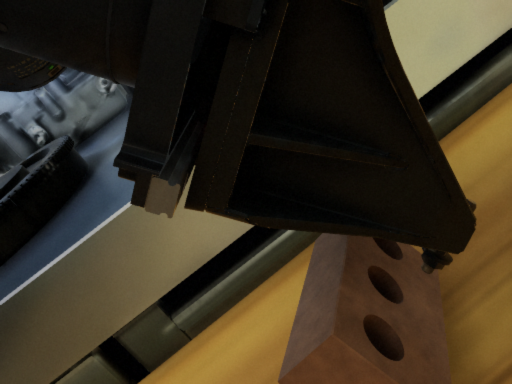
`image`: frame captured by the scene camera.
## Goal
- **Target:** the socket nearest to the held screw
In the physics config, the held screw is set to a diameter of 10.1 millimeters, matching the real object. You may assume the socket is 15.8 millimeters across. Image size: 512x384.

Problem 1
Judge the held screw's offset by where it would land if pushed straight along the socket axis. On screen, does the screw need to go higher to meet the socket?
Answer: Yes
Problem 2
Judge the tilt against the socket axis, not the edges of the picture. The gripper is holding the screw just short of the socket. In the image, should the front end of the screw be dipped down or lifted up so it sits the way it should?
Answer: up
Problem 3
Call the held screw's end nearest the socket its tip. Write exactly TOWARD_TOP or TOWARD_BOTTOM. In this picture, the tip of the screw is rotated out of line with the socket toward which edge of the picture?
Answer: TOWARD_BOTTOM
